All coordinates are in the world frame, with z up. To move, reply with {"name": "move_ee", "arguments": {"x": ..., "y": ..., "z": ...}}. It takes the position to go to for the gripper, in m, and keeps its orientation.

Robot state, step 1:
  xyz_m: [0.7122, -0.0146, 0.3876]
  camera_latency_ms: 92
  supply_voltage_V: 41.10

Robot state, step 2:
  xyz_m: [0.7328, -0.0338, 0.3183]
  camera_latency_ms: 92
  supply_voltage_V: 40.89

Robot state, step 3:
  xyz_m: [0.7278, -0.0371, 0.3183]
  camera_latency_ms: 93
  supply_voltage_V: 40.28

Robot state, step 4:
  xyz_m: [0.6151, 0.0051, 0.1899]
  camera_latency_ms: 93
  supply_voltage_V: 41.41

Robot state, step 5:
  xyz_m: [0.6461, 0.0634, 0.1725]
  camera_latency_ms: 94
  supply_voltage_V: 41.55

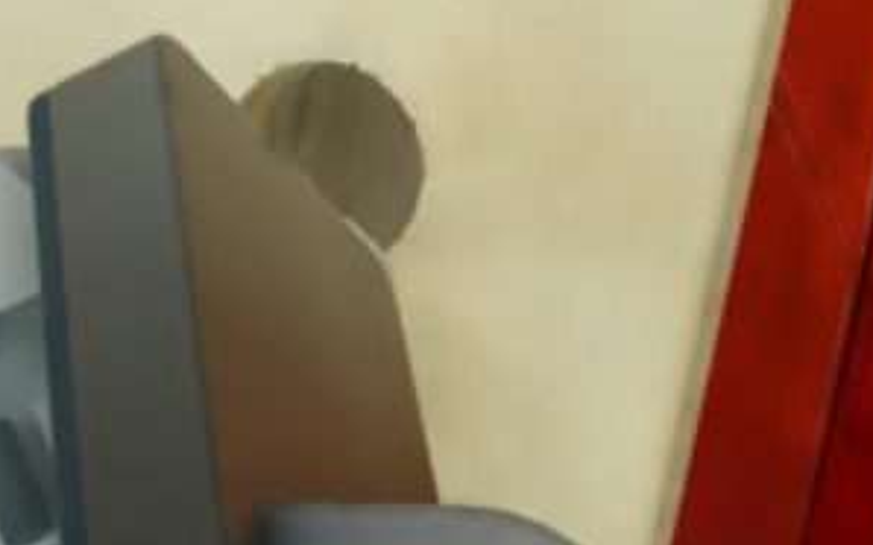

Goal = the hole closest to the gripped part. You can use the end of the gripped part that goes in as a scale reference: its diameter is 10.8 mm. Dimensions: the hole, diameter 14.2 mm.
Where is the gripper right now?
[0.6461, 0.0634, 0.1725]
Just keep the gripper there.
{"name": "move_ee", "arguments": {"x": 0.6461, "y": 0.0634, "z": 0.1725}}
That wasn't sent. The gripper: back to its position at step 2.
{"name": "move_ee", "arguments": {"x": 0.7328, "y": -0.0338, "z": 0.3183}}
